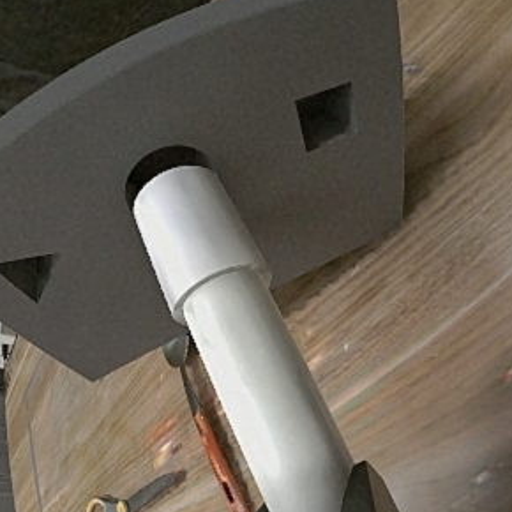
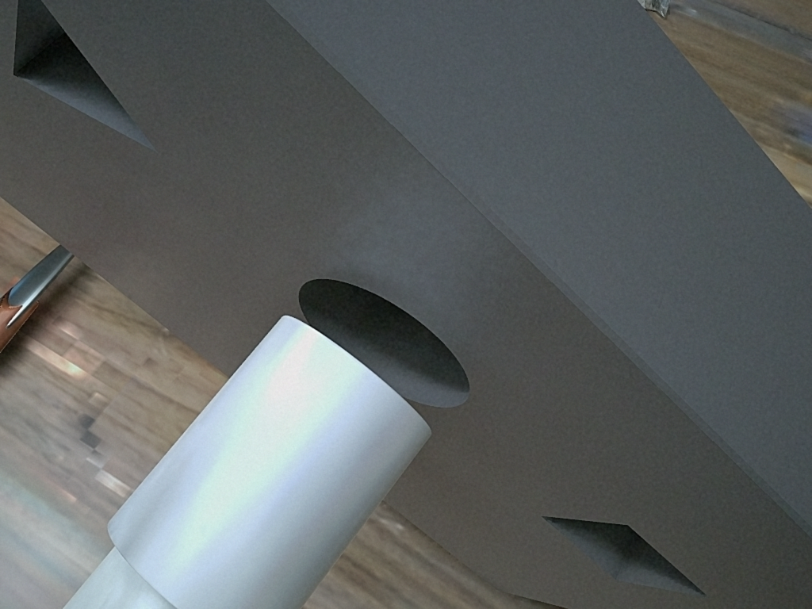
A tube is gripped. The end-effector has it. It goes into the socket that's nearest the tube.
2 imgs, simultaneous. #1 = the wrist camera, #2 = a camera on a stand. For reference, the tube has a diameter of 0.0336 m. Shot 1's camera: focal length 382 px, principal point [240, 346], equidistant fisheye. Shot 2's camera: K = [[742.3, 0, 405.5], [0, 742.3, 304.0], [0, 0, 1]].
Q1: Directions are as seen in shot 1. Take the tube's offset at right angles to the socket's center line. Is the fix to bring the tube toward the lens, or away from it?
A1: Toward the lens, 2.3 mm.

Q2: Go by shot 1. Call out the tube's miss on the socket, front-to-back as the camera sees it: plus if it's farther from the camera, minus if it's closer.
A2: +2.3 mm

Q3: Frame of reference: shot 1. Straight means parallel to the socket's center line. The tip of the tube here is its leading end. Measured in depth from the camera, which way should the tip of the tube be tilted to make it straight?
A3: Away from the camera
